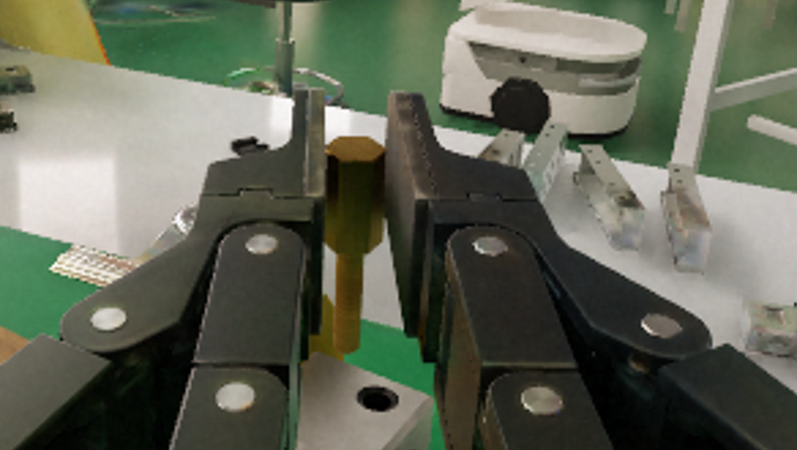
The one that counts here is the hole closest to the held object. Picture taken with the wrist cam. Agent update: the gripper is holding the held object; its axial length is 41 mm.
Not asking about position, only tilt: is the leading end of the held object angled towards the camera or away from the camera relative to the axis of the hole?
away
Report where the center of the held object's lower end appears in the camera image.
(346, 348)
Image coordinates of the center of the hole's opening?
(377, 398)
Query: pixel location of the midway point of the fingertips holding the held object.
(354, 141)
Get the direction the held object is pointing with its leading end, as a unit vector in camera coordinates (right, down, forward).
[-0.02, 0.92, 0.38]
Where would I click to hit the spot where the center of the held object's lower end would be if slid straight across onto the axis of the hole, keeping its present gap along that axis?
(381, 351)
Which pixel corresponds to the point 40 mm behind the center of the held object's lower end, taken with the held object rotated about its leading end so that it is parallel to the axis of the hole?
(359, 147)
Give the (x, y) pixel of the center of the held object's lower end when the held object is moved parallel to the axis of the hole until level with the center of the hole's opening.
(343, 395)
